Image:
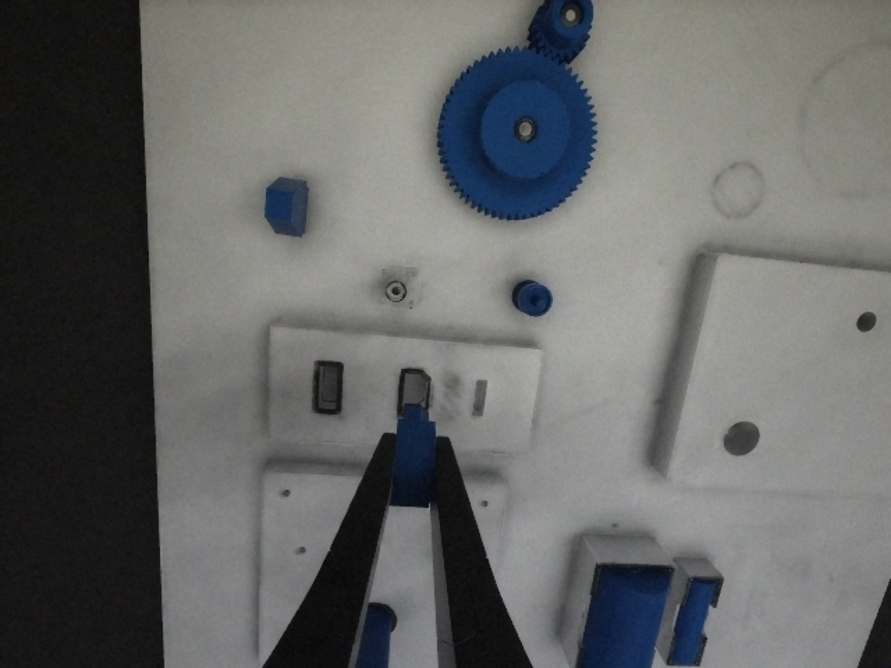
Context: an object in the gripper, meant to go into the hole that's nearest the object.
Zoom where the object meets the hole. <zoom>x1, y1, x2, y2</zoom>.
<zoom>320, 320, 520, 520</zoom>
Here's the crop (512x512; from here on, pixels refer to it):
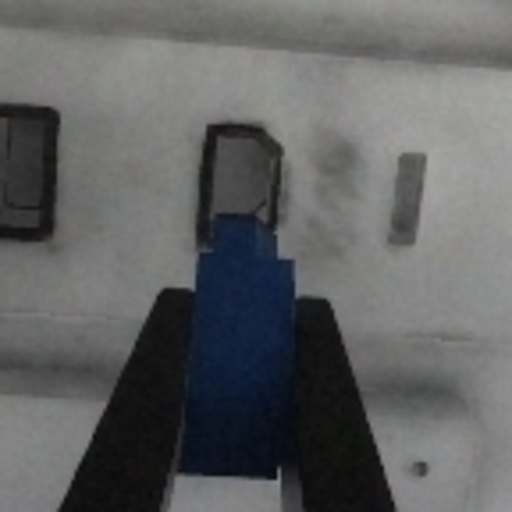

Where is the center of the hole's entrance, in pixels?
(241, 189)

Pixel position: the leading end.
(241, 265)

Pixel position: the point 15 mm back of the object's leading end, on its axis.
(238, 344)

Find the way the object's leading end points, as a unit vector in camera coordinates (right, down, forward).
[-0.03, -0.47, 0.88]

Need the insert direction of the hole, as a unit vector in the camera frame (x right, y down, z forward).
[-0.07, -0.22, 0.97]

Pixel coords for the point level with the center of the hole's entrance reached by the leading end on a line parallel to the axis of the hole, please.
(241, 174)

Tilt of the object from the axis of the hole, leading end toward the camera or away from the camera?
toward

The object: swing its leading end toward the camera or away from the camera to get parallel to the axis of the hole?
away

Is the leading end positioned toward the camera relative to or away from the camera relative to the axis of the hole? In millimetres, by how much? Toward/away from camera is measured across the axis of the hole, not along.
2.8 mm toward

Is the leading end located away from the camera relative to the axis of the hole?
no
